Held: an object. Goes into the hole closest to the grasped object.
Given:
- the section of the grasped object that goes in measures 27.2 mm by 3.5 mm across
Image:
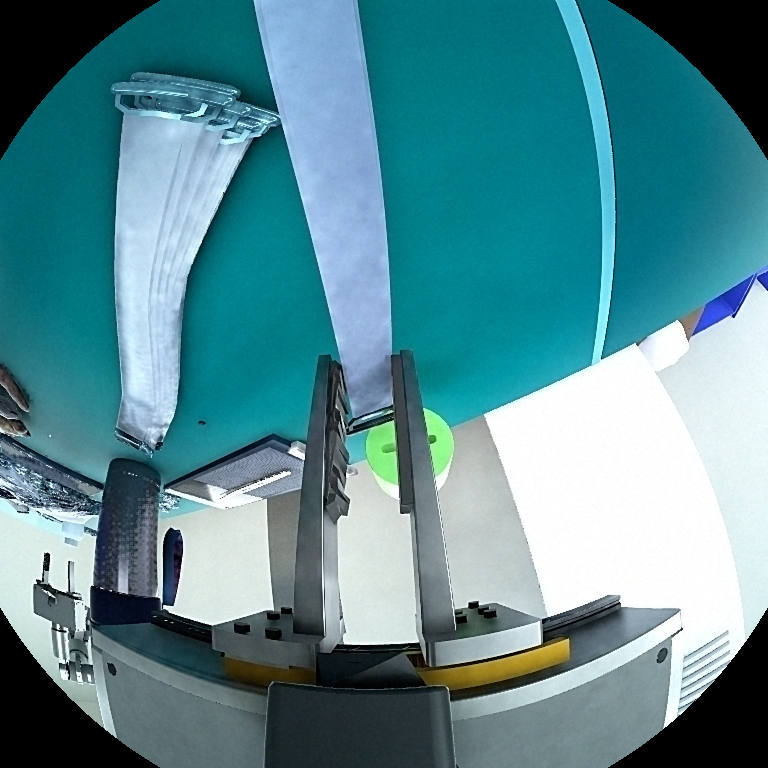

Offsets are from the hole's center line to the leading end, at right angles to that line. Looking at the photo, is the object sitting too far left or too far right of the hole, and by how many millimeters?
Too far left, 14.1 mm
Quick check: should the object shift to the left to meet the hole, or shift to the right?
It should shift to the right.
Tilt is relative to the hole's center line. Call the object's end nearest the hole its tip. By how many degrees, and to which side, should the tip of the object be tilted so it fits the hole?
2° to the right
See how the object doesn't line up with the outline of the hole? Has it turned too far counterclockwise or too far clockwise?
counterclockwise
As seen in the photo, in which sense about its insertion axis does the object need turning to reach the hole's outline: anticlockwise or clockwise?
clockwise
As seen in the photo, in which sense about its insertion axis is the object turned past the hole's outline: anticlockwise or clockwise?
anticlockwise
